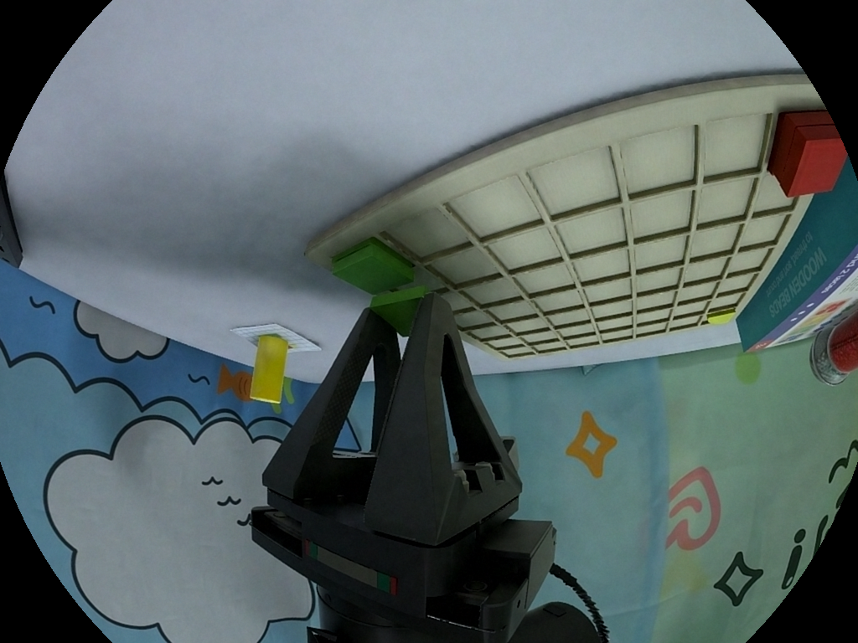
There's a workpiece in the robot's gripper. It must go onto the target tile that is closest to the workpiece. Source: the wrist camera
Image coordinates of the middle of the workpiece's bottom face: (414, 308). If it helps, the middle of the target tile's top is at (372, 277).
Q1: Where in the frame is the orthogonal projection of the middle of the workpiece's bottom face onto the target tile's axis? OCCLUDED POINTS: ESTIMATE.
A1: (369, 303)

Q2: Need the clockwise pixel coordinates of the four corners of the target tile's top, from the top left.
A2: (330, 274), (371, 255), (414, 282), (373, 295)

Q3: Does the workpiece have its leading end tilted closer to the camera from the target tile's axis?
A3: No

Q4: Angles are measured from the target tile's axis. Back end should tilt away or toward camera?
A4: away

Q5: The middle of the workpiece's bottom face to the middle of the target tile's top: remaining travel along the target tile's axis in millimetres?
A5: 12 mm

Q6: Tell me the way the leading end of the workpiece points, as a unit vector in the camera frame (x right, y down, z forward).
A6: [0.15, -0.85, 0.50]

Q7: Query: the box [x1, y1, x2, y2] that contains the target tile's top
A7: [330, 255, 414, 295]

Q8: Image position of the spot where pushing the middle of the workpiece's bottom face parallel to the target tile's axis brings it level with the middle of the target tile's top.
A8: (415, 282)

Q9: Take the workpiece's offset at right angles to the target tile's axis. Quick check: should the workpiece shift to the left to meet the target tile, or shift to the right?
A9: It should shift to the left.

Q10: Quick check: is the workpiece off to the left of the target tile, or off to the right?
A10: It's off to the right.

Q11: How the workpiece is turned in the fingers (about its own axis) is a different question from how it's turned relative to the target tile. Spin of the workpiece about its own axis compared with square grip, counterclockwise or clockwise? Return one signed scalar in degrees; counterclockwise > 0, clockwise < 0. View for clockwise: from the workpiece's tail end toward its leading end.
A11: -2

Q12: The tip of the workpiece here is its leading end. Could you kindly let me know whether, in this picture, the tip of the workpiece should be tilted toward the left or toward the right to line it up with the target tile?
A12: The tip should be tilted toward the left.

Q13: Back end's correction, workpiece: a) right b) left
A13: a

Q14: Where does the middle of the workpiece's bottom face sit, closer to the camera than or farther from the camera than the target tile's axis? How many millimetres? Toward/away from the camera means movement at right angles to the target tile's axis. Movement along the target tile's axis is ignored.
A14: Farther, 1 mm

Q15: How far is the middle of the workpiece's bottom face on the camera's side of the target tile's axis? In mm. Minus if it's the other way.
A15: -1

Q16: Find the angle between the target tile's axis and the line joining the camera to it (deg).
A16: 62°

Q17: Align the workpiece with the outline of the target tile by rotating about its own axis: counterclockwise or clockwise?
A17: Counterclockwise
